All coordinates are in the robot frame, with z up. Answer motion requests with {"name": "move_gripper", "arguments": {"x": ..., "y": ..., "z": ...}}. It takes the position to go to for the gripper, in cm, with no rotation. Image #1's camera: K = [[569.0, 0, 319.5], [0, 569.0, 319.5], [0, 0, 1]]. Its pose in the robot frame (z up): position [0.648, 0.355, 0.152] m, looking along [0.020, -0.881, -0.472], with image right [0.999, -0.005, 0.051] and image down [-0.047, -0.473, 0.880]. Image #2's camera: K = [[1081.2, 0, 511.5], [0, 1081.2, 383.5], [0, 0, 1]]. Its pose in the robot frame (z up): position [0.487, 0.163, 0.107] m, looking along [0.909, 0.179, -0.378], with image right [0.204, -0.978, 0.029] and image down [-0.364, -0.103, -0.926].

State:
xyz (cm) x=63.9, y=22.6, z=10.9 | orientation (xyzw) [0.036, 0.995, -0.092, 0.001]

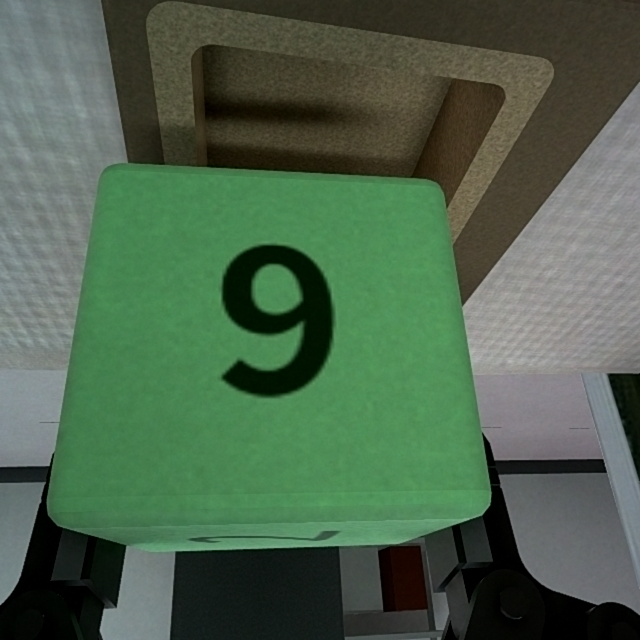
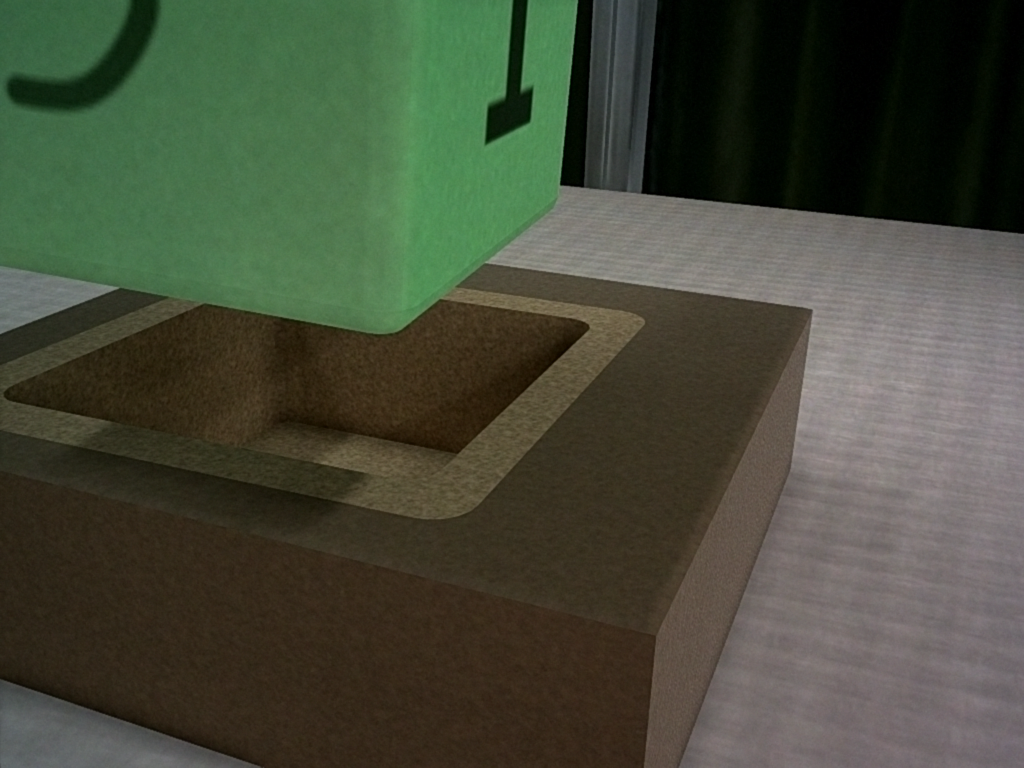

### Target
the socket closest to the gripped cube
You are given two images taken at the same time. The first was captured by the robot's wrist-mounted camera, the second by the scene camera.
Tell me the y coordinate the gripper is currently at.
22.6

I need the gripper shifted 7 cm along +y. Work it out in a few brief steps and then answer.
Now at x=63.9, y=22.6, z=10.9
Move by x=0.0, y=7.0, z=0.0
x: 63.9 + 0.0 = 63.9
y: 22.6 + 7.0 = 29.6
z: 10.9 + 0.0 = 10.9
So: {"name": "move_gripper", "arguments": {"x": 63.9, "y": 29.6, "z": 10.9}}
